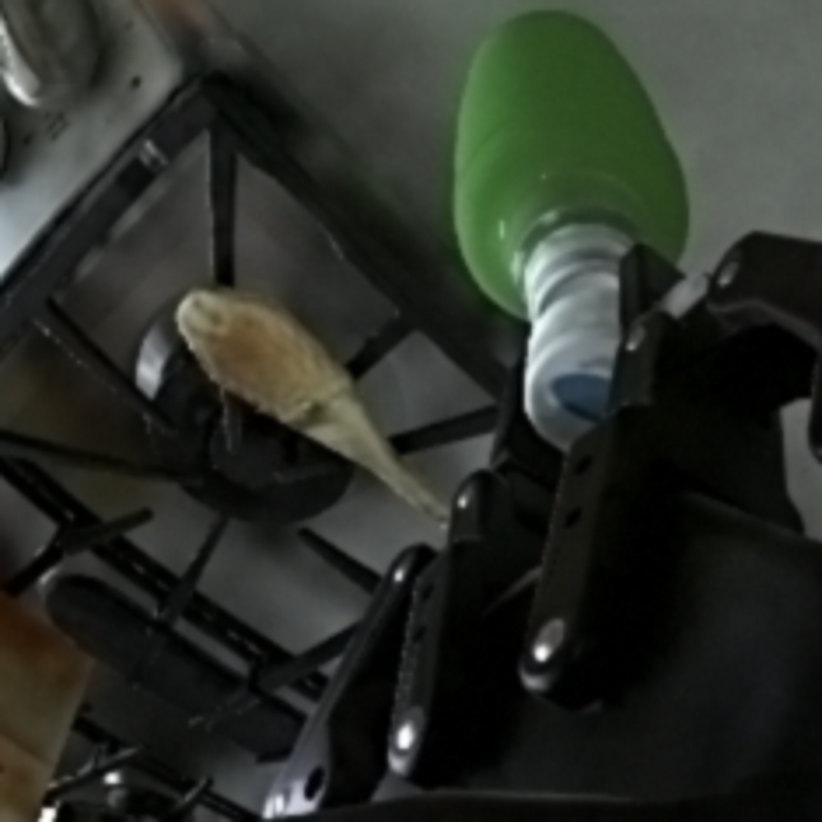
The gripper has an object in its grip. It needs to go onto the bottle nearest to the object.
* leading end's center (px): [603, 353]
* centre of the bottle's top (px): [593, 319]
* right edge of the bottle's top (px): [651, 306]
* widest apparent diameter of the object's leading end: 150 px
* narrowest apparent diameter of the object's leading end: 126 px
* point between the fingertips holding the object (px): [610, 335]
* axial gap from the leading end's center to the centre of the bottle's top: 17.9 mm
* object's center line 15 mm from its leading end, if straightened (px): [613, 395]
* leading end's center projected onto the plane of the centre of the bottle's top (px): [594, 309]
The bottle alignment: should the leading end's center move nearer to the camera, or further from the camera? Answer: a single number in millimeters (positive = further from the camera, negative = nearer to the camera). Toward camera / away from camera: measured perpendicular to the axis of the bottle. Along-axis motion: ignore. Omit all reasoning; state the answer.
2.3
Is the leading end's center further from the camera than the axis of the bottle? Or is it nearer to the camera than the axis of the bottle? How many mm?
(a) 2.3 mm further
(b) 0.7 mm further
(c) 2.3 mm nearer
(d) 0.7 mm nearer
c
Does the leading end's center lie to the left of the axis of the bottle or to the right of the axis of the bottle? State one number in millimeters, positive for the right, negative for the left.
0.6
